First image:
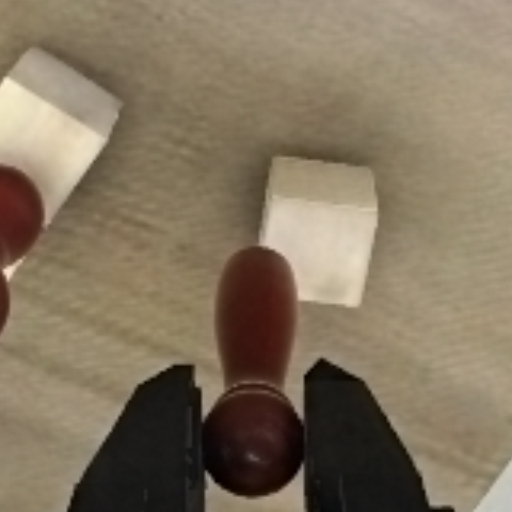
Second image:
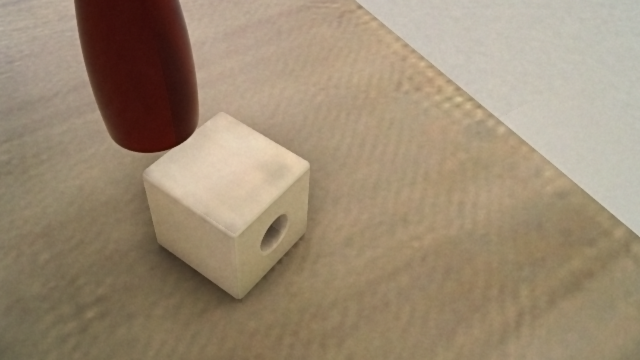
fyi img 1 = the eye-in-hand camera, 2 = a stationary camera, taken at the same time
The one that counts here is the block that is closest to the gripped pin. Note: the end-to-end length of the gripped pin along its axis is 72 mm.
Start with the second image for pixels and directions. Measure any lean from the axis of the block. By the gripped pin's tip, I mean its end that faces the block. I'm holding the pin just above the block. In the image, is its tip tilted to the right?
Yes
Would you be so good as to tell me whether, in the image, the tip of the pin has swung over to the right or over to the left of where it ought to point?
It has swung 3° over to the right.
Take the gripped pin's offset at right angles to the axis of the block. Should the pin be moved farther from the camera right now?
Yes
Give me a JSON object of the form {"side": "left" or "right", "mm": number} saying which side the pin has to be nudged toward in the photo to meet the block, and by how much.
{"side": "right", "mm": 14.5}
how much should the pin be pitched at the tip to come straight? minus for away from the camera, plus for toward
-2°
